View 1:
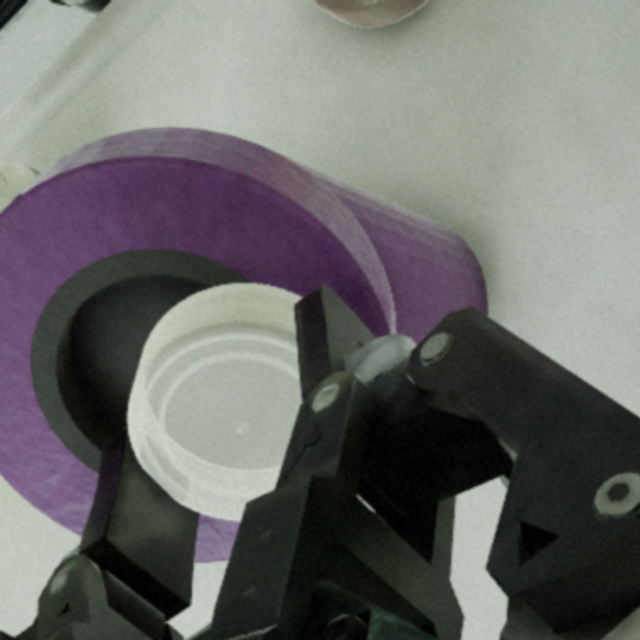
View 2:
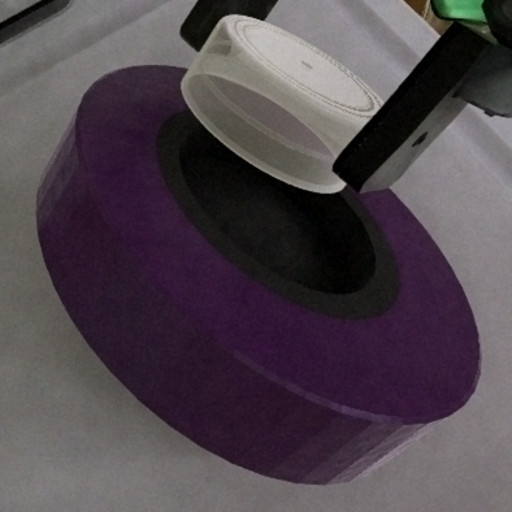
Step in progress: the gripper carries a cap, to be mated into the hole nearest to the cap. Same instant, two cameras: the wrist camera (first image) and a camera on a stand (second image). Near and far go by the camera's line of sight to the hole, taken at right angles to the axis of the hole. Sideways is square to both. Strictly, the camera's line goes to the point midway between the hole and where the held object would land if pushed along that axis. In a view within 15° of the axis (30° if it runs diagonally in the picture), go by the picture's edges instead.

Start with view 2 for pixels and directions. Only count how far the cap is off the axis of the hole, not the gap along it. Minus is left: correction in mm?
11.9 mm
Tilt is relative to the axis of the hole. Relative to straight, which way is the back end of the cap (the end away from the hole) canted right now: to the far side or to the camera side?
Far side
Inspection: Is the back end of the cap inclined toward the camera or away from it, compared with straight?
The back end is inclined 4° away from the camera.
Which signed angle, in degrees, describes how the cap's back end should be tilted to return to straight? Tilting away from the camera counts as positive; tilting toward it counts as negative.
-4°
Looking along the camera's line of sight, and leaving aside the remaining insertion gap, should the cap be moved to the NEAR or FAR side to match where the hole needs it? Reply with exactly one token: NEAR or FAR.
NEAR
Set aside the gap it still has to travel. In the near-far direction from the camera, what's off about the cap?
It's too far from the camera.
